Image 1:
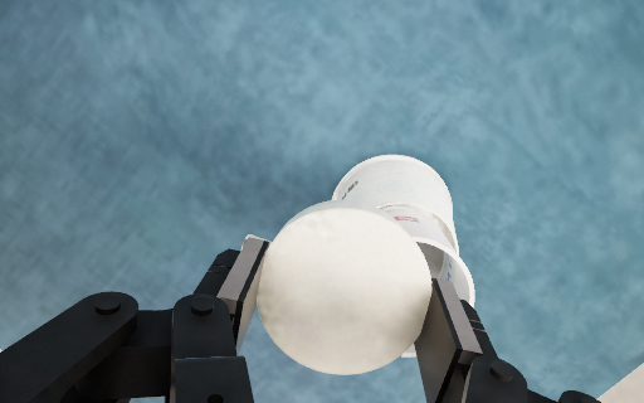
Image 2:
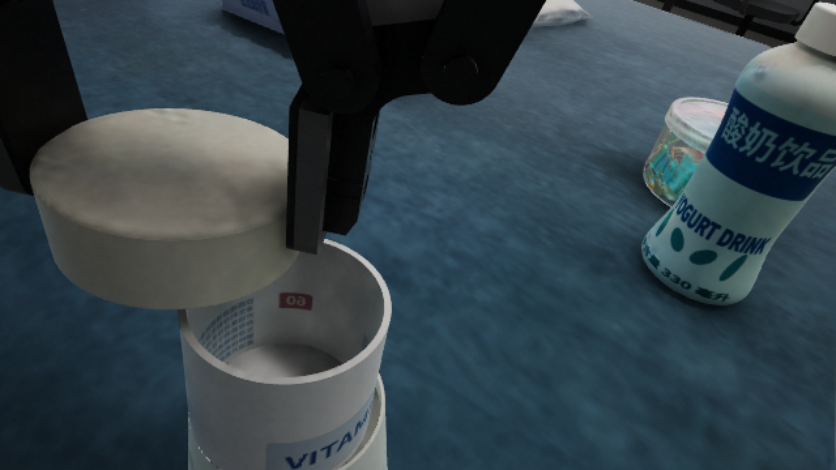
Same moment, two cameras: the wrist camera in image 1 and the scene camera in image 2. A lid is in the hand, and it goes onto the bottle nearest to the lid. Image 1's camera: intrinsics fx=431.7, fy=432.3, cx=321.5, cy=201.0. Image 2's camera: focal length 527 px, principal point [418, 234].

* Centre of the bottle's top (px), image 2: [289, 297]
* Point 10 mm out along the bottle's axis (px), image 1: [412, 311]
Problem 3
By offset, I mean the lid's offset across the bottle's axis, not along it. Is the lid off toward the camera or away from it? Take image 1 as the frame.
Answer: toward
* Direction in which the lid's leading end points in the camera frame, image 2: [-0.20, 0.80, 0.56]
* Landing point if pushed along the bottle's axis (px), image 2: [189, 256]
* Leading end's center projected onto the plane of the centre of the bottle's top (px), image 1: [342, 265]
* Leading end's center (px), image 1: [342, 274]
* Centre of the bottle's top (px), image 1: [408, 299]
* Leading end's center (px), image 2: [187, 231]
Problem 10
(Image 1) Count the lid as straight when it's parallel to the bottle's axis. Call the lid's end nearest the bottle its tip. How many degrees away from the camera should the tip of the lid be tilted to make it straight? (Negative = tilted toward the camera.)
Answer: -2.6°
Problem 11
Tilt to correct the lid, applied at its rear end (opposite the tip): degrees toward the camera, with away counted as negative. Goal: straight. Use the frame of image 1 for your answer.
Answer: -2.6°
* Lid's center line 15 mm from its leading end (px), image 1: [343, 290]
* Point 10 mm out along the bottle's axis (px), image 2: [291, 266]
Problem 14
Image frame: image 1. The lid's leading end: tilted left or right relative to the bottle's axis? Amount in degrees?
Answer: Left, 1.9 degrees
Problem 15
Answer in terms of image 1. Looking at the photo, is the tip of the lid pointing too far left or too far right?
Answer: It's pointing too far left.
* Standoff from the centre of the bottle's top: 0.78 cm
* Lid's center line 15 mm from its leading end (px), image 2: [184, 176]
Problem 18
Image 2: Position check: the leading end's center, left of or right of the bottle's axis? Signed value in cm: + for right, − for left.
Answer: -2.24
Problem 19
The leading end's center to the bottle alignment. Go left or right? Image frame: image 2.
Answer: Right
